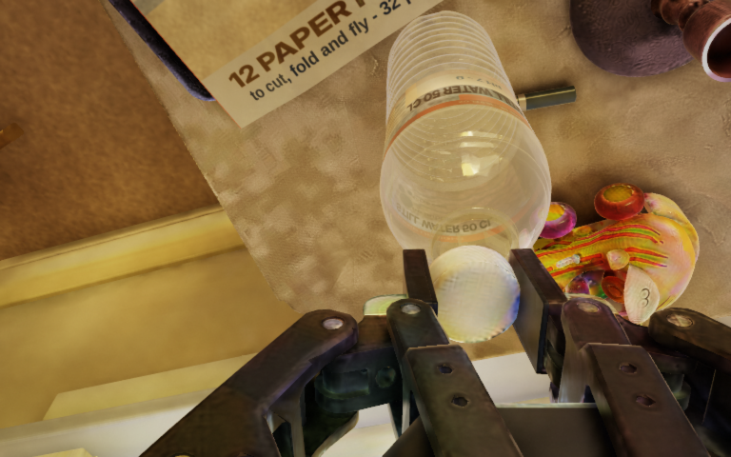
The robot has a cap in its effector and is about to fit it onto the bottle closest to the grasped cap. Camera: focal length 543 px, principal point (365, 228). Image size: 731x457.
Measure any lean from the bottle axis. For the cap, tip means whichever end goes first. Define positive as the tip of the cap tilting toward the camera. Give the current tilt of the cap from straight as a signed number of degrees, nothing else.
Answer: -12
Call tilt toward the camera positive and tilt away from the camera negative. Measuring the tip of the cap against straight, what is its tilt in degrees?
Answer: -12°
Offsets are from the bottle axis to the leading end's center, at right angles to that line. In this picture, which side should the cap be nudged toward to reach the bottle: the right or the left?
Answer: It should be nudged toward the right.
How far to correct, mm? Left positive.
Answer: -3.9 mm
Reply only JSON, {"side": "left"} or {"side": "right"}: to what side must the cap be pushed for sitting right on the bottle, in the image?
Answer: {"side": "right"}
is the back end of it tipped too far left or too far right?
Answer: right
